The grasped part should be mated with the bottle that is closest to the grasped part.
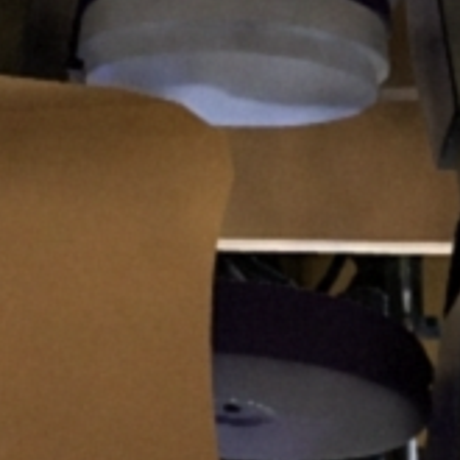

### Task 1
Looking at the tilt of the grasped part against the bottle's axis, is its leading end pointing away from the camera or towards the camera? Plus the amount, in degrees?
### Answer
away, 13.4°
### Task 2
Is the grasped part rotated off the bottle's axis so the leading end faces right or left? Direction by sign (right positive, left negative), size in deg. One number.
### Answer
0.4
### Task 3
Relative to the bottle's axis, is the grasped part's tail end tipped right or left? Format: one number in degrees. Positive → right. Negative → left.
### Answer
-0.4
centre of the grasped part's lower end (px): [230, 349]
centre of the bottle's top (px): [230, 95]
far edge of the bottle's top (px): [230, 128]
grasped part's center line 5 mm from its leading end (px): [228, 415]
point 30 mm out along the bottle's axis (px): [218, 451]
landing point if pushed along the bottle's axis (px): [237, 102]
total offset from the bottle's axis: 3 mm
